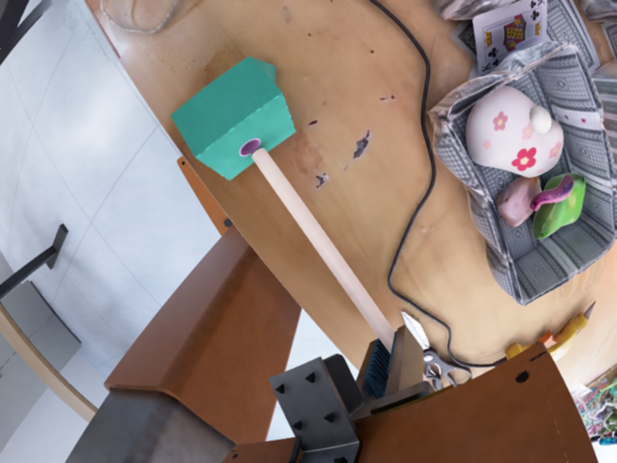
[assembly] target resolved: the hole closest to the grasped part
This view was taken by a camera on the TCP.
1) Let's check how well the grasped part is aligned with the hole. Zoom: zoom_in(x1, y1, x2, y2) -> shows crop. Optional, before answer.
zoom_in(200, 120, 300, 220)
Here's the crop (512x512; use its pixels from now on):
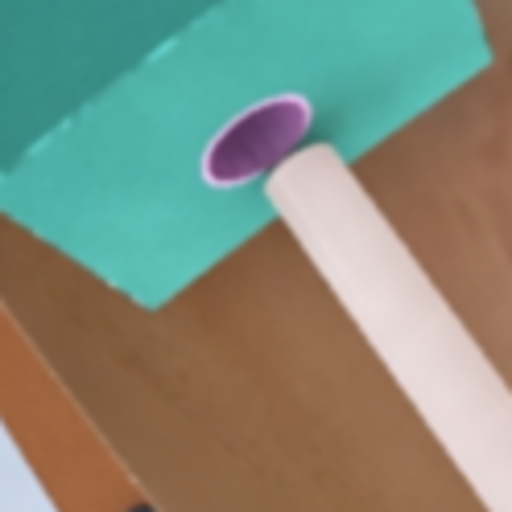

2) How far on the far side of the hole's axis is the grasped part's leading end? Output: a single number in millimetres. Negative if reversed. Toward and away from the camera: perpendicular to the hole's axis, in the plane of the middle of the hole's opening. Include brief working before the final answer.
Leading end at (299, 170), hole at (257, 141)
Gap along the axis ≈ 2.7 mm
Pushed straight in, it lands at (288, 155)
Its miss has a component of 29.7 px to the far side
Scale that way ≈ 3.39 px/mm
Offset = 29.7 / 3.39 = 8.8 mm
So: 8.8

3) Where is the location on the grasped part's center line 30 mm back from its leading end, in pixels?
(422, 340)

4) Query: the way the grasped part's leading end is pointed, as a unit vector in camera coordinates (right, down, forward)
[-0.57, -0.81, 0.14]

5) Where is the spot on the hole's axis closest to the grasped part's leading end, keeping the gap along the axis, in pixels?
(268, 156)
